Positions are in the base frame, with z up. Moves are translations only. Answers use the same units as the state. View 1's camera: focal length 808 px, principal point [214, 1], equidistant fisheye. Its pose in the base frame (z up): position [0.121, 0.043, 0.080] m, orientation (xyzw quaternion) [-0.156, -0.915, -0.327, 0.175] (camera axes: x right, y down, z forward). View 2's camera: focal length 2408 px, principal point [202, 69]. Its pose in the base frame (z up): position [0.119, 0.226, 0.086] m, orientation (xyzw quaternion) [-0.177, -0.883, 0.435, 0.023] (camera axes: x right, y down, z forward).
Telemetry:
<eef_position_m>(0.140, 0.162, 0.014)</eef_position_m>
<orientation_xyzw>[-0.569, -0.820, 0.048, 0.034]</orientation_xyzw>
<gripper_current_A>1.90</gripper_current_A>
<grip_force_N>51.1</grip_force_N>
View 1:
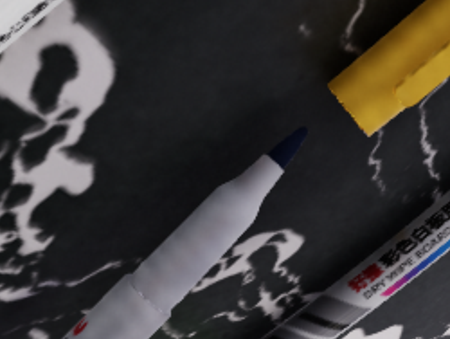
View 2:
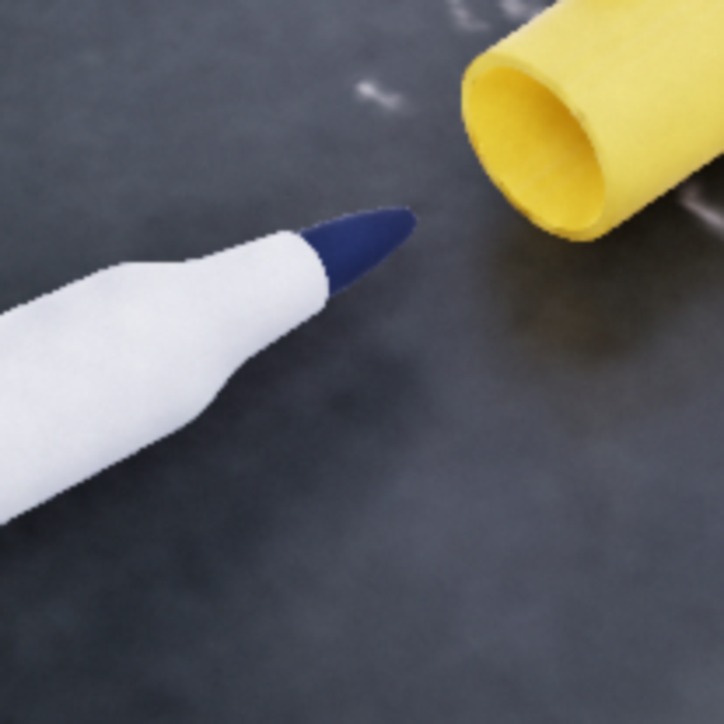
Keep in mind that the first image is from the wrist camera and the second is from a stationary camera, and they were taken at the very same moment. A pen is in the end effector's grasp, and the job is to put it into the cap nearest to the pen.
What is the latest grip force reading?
51.1 N
